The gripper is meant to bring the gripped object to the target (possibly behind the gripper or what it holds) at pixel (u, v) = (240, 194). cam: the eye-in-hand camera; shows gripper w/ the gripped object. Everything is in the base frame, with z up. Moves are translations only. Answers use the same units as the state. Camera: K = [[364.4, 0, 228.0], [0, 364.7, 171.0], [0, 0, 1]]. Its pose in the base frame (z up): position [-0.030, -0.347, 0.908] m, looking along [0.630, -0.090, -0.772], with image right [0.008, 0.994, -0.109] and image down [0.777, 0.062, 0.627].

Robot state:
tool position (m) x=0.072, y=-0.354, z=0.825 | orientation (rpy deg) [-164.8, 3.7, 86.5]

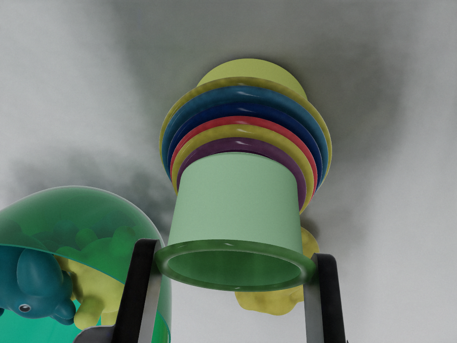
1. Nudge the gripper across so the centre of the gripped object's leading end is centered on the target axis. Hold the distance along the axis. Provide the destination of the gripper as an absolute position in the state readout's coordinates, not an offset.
x=0.092, y=-0.354, z=0.825

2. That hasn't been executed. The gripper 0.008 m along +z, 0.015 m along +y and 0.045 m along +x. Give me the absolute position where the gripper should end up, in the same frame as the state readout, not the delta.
x=0.117, y=-0.339, z=0.833
